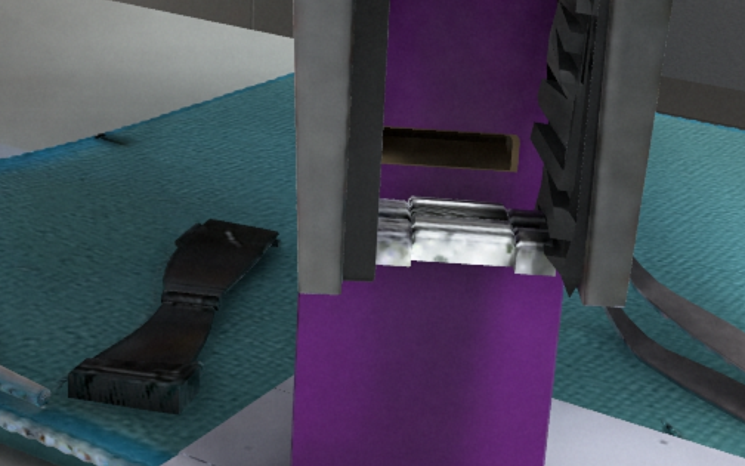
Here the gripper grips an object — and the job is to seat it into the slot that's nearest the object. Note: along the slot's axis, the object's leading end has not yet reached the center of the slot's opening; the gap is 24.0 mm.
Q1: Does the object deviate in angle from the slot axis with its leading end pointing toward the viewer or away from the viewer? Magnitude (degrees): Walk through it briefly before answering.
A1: Leading end at [455, 209]
10 mm back along its center line: [460, 237]
If it were straight, that would be at [457, 247]
The difference has a component of 9.3 px toward the viewer
At about 9.56 px/mm, that's 9.3 / 9.56 = 1.0 mm
Its back end leans asin(1.0 / 10) = 6° that way, so its leading end points away from the viewer
Final answer: 6 degrees away
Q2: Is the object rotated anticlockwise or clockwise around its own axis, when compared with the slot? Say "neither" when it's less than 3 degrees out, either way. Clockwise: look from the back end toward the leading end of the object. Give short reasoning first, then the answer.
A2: Across its leading end, its midline runs from [407, 205] to [502, 212]
Matched to the slot, that would run from [407, 206] to [502, 212]
So it's rolled about 1° clockwise
Final answer: neither
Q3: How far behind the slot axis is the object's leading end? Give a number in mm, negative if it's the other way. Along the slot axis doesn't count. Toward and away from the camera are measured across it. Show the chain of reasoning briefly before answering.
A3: Leading end at [455, 209], slot at [431, 148]
Gap along the axis ≈ 24.0 mm
Pushed straight in, it lands at [450, 133]
Its miss has a component of 13.8 px toward the viewer
Scale that way ≈ 8.13 px/mm
Offset = 13.8 / 8.13 = 1.7 mm
Final answer: -1.7
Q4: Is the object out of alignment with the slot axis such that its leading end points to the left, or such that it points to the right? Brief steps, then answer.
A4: Leading end at [455, 209]
10 mm back along its center line: [460, 237]
If it were straight, that would be at [457, 247]
The difference has a component of 2.9 px to the right
At about 10.35 px/mm, that's 2.9 / 10.35 = 0.3 mm
Its back end leans asin(0.3 / 10) = 2° that way, so its leading end points to the left
Final answer: left
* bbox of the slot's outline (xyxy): [350, 125, 513, 170]
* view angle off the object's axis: 16 degrees
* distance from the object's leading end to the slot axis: 2.8 mm
